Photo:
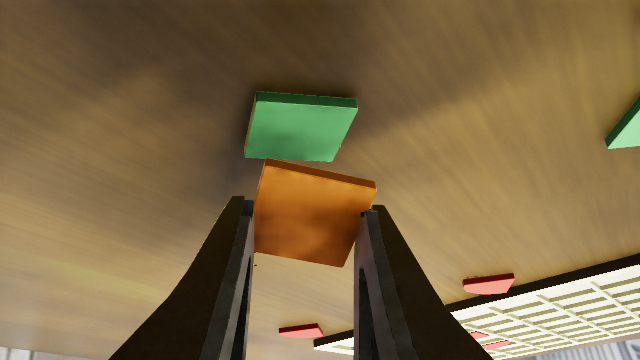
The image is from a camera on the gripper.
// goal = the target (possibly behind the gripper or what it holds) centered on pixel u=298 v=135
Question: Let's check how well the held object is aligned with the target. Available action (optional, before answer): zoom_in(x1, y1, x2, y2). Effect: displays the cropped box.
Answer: zoom_in(200, 10, 490, 300)
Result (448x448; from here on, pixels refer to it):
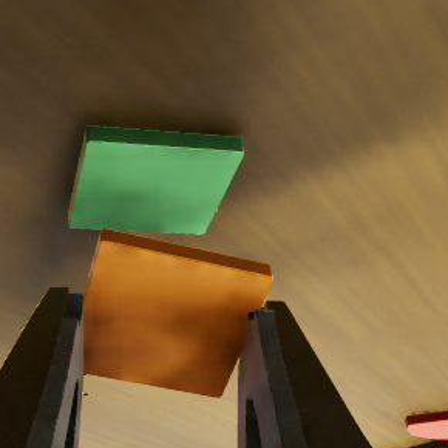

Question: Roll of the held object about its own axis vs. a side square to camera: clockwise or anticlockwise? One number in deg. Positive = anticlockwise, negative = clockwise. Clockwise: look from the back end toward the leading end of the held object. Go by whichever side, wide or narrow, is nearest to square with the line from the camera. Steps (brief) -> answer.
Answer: Across its leading end, its midline runs from (82, 295) to (244, 327)
Square to the camera, that would run from (81, 313) to (248, 310)
So it's rolled about 16° clockwise
So: -16

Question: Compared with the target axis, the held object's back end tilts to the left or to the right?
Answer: Left

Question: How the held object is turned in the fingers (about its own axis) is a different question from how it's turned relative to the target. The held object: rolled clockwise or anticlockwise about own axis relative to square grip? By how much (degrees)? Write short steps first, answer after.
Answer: Across its leading end, its midline runs from (82, 295) to (244, 327)
Square in the fingers, that would run from (81, 308) to (248, 314)
So it's rolled about 12° clockwise
So: Clockwise, 12°

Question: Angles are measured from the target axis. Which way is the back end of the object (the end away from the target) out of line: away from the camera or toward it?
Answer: Toward it

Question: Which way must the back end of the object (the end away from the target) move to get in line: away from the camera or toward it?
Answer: Away from the camera

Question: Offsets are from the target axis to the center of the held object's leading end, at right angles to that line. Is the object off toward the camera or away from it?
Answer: toward

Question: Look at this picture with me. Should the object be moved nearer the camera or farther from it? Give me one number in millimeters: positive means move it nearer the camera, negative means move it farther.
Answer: -3.0 mm

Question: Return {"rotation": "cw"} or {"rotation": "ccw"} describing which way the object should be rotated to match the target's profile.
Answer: {"rotation": "ccw"}

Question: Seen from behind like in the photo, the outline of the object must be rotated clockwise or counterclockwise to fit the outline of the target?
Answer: counterclockwise

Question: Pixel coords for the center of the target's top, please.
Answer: (151, 193)

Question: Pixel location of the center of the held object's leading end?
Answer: (165, 311)

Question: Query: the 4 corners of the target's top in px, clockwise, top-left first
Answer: (86, 141), (246, 152), (205, 235), (67, 229)

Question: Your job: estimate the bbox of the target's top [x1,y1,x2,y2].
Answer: [67, 141, 246, 235]

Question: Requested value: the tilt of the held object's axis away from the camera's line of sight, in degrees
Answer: 40°

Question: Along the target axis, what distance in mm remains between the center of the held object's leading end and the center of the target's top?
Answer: 23.1 mm

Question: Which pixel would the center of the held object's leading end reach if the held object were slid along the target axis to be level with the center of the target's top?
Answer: (153, 182)

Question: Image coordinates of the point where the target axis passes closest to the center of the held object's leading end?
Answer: (163, 320)
